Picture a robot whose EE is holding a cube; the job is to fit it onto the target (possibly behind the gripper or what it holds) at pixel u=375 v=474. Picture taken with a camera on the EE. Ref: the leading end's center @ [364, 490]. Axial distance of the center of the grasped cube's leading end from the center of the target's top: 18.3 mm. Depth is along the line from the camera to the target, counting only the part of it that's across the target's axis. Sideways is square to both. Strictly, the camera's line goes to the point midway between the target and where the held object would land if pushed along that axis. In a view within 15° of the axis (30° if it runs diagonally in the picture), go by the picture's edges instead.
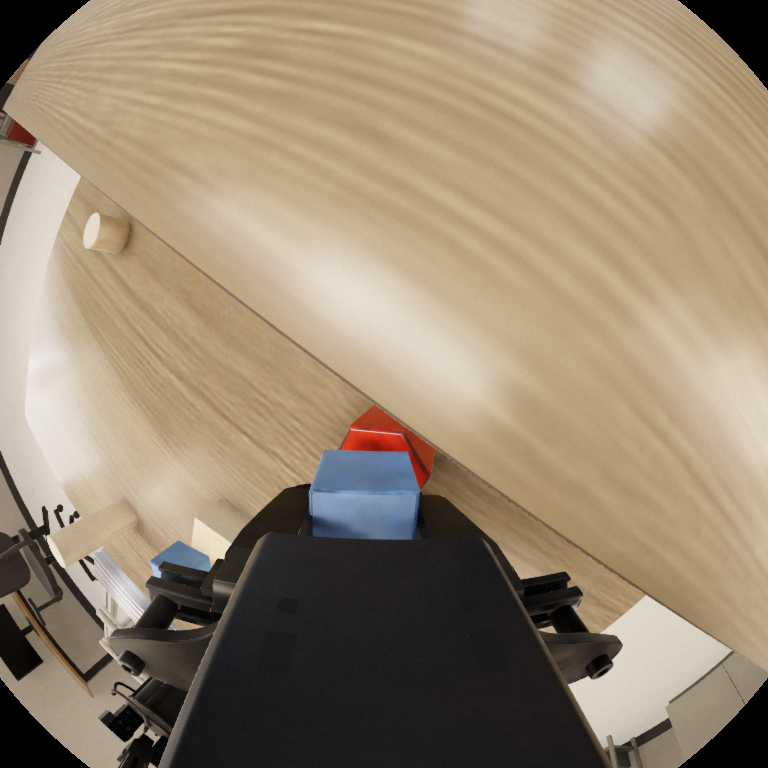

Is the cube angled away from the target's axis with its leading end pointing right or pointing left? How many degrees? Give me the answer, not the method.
Left, 13°

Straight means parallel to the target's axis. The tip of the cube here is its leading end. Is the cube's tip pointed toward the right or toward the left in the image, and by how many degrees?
Toward the left, 13°

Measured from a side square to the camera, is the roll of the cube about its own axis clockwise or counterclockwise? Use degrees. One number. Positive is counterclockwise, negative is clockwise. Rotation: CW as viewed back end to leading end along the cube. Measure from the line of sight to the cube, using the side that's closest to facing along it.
-1

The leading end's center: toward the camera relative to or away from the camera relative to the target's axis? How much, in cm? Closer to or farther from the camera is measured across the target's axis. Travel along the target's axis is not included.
Toward, 0.15 cm

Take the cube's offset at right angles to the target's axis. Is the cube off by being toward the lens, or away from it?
Toward the lens, 1.5 mm.

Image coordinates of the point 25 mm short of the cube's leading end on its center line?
[363, 530]

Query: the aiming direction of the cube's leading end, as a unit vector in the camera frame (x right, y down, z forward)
[-0.05, -0.15, 0.99]

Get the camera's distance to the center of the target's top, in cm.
13.3 cm

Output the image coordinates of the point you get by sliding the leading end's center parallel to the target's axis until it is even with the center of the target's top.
[376, 470]
